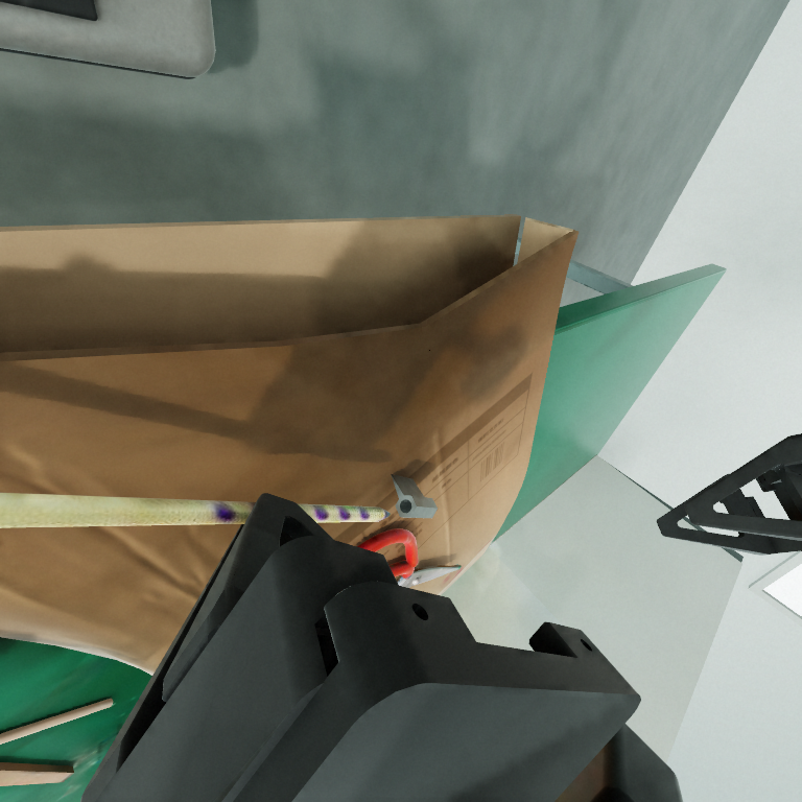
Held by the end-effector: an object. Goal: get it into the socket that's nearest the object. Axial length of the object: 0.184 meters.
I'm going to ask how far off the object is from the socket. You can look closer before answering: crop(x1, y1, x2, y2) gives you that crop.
crop(340, 440, 450, 550)
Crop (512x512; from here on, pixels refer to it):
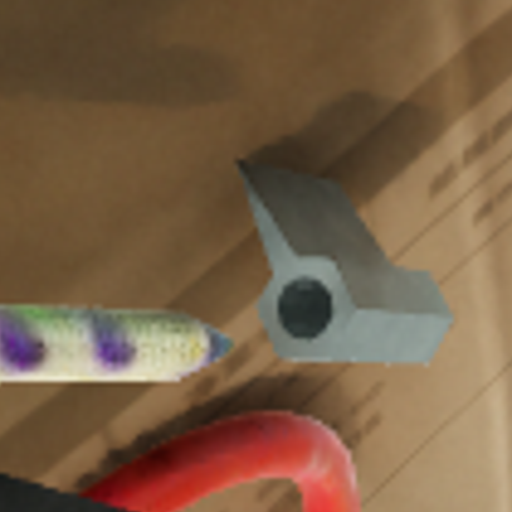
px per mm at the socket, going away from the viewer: 7.0
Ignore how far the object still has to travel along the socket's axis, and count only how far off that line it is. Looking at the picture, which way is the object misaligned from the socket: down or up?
Down
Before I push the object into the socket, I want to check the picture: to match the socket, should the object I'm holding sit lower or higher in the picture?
higher
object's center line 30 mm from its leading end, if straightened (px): (83, 339)
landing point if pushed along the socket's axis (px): (335, 350)
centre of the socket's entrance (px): (305, 308)
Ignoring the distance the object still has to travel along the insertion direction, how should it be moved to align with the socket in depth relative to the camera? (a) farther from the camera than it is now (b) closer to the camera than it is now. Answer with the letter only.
a
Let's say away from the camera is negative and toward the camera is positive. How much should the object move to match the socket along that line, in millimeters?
-4.7 mm
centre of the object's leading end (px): (228, 345)
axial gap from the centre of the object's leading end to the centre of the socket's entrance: 28.3 mm
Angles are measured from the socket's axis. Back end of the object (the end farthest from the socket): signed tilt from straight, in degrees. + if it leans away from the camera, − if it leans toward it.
3°
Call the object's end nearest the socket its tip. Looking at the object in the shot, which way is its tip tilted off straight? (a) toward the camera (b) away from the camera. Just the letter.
a
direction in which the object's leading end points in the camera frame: [0.51, 0.24, 0.83]
